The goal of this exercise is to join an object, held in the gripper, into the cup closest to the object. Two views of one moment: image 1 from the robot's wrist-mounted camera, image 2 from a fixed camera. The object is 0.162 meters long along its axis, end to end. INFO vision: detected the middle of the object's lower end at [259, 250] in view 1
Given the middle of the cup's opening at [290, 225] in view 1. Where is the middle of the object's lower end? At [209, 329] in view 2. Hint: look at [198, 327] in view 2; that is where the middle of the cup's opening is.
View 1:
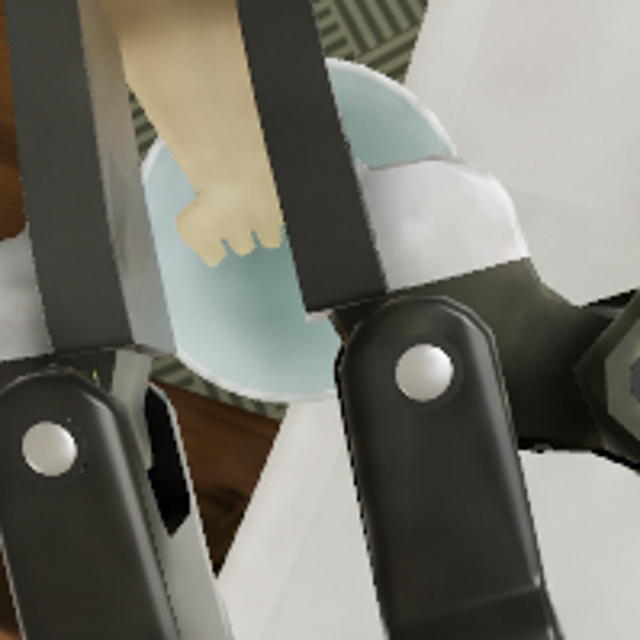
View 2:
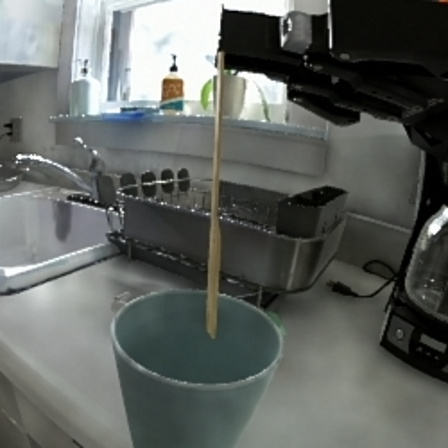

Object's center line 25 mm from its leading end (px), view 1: [251, 228]
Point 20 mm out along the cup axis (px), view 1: [268, 215]
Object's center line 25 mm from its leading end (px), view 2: [213, 278]
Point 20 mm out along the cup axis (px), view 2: [203, 292]
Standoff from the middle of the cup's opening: 4.6 mm
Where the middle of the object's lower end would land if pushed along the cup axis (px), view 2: [208, 337]
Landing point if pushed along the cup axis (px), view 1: [264, 252]
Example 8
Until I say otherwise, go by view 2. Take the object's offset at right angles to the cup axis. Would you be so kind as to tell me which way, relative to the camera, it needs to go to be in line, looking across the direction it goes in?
Away from the camera
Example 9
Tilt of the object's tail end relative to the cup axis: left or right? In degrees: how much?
4° left
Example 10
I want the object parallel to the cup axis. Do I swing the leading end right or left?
Left
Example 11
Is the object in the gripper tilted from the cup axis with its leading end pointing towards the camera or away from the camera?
Towards
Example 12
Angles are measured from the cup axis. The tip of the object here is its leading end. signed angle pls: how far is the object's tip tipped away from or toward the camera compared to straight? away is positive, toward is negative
-13°
